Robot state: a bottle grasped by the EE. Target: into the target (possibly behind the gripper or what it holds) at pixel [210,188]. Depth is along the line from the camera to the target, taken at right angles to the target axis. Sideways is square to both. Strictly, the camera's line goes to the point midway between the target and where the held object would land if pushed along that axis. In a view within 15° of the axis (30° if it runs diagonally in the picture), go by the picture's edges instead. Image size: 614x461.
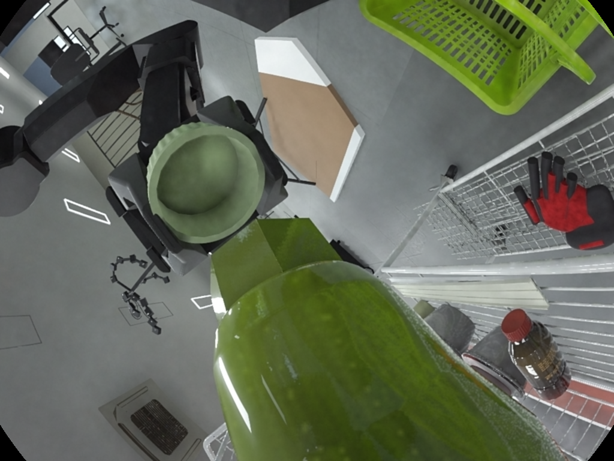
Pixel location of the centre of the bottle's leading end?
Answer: (270, 269)

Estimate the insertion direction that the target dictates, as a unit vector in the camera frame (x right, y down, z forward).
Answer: [-0.62, -0.47, 0.63]

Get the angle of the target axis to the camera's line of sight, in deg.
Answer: 28°

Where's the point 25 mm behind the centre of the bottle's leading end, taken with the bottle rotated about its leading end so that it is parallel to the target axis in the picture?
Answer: (358, 357)

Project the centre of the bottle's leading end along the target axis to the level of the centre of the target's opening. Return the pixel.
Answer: (223, 215)

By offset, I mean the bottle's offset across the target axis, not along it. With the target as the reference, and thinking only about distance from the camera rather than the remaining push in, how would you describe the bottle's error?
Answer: Further from the camera than the target

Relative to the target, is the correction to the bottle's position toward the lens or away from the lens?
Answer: Toward the lens

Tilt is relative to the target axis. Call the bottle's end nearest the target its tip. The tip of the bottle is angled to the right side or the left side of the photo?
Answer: It is angled to the right side.
